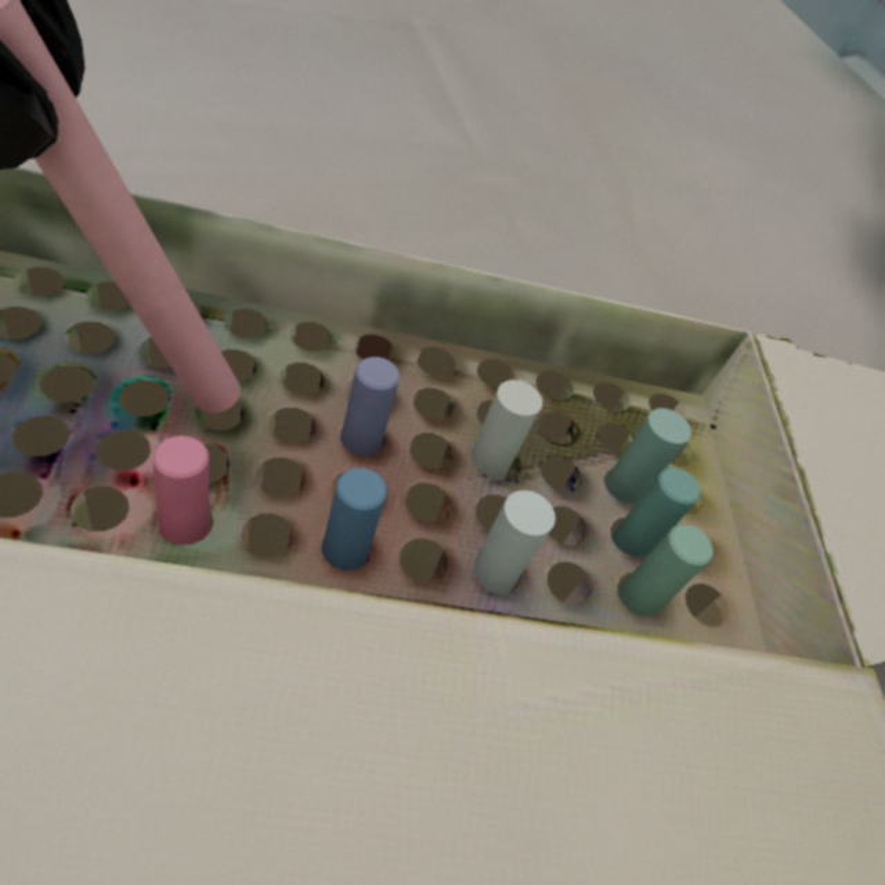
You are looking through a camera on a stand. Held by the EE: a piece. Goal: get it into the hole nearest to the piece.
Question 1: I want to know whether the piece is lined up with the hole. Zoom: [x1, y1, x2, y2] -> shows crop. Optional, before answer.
[130, 270, 360, 500]
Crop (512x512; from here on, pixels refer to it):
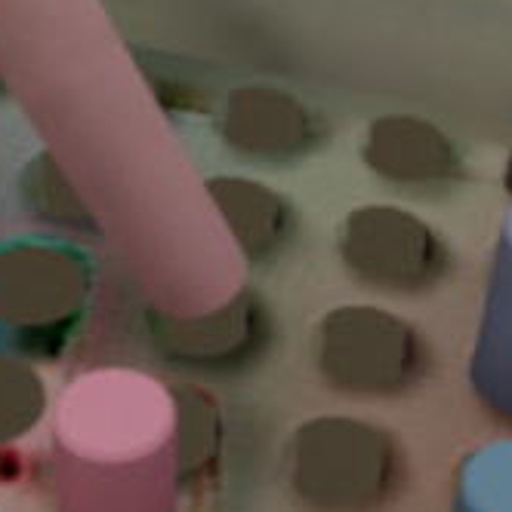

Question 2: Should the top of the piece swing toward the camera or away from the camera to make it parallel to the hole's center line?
away

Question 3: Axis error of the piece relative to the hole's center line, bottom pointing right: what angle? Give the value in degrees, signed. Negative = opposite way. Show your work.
Bottom at (196, 276)
20 mm back along its center line: (95, 114)
If it were straight, that would be at (199, 96)
The difference has a component of 103.4 px left
At about 14.5 px/mm, that's 103.4 / 14.5 = 7.1 mm
Its top leans asin(7.1 / 20) = 21° that way, so its bottom points right
Answer: +21
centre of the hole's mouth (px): (199, 315)
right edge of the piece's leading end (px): (247, 266)
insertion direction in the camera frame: [-0.24, 0.61, 0.75]
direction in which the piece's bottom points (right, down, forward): [0.11, 0.54, 0.84]
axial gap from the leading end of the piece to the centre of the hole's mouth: 4.8 mm
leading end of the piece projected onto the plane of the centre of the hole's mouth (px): (195, 313)
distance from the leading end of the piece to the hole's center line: 0.4 mm
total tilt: 21°
